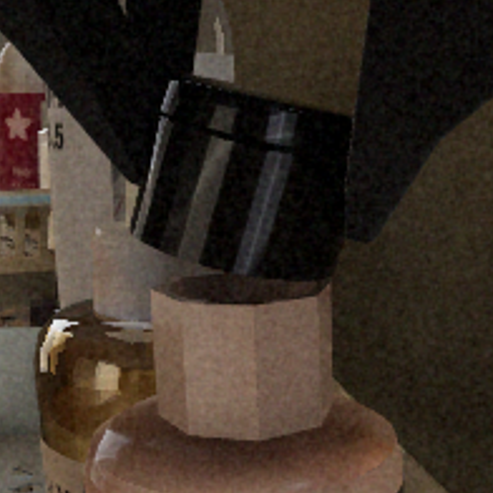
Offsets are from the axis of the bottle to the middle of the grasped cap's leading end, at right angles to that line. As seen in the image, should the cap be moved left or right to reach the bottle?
Right
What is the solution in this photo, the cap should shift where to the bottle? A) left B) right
B
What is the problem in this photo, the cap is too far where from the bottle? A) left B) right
A
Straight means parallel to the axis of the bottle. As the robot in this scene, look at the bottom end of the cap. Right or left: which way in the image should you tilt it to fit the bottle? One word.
right
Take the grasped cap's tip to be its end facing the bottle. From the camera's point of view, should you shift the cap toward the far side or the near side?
The near side
